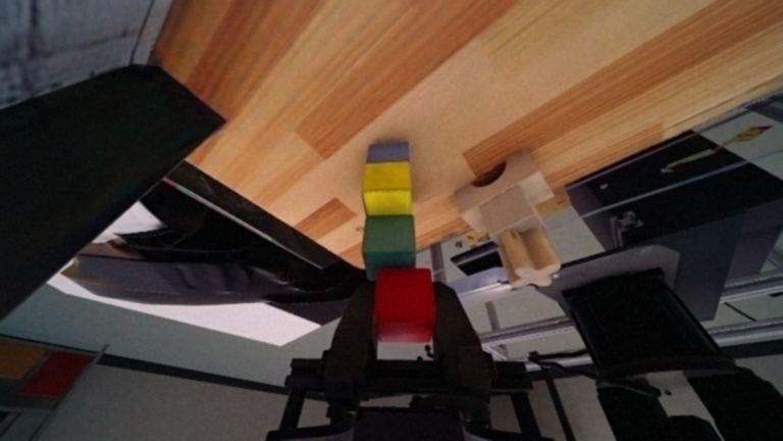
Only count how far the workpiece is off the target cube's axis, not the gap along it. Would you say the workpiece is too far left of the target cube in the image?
No
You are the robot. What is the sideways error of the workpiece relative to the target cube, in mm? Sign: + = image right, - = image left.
+8.1 mm
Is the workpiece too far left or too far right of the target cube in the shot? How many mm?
Right, 8.1 mm
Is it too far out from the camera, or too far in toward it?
Too far out from the camera, 10.3 mm.
